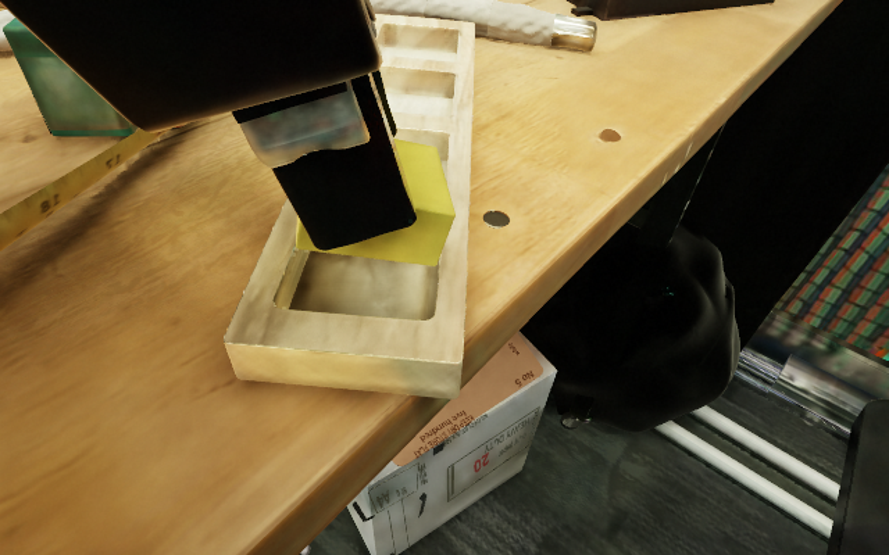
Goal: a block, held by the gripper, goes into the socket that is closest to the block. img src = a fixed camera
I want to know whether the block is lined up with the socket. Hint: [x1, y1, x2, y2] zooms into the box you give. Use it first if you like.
[200, 80, 520, 400]
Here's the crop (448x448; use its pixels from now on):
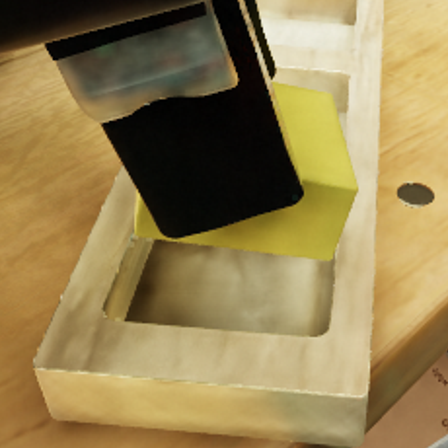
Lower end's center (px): (232, 196)
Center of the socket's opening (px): (232, 251)
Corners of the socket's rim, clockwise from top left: (154, 178), (342, 195), (328, 340), (98, 319)
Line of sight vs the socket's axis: 48°
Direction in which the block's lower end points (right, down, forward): [-0.31, 0.71, 0.63]
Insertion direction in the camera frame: [-0.07, 0.72, 0.69]
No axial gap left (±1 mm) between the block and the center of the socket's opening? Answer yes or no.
No
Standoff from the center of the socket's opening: 13.2 mm
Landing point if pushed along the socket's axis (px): (234, 253)
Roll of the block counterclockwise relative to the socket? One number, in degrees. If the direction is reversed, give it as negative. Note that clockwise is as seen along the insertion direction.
13
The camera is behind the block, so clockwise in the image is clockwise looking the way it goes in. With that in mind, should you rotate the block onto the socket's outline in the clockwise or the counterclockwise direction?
Rotate it in the clockwise direction.
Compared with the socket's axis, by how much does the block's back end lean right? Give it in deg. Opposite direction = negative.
14
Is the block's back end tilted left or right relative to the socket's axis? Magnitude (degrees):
Right, 14°
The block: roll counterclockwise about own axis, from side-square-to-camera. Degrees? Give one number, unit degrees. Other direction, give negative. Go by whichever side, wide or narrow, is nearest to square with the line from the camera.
13
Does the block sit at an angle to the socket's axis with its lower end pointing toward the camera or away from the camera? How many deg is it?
0°
